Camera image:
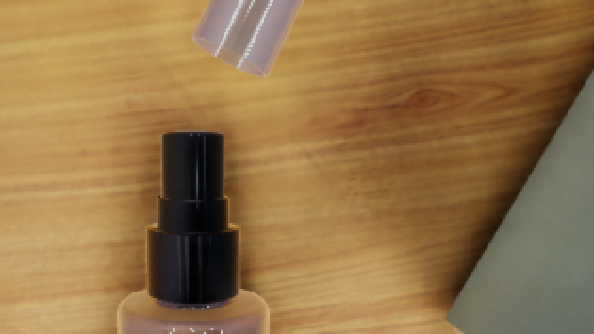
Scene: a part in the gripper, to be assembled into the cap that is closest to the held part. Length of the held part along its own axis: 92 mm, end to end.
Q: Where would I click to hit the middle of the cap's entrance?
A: (229,58)

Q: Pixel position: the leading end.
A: (192,132)

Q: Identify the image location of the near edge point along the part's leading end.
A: (192,131)

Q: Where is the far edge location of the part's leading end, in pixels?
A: (192,132)

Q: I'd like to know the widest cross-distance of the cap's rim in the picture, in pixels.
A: 78

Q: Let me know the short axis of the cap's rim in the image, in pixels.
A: 12

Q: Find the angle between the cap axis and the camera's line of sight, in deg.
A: 82

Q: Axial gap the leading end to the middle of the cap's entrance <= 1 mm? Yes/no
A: no

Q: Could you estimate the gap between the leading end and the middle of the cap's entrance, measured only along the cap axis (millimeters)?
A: 18.7

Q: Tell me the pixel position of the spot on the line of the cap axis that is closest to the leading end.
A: (194,133)

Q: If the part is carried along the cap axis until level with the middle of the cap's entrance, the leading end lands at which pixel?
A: (229,54)

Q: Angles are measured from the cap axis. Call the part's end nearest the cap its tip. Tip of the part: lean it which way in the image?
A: Right

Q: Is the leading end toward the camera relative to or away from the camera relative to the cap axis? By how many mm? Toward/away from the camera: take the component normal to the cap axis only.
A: Unclear from this view: probably between 6.0 mm toward and 6.0 mm away. I'd look again from closer, or from another side.
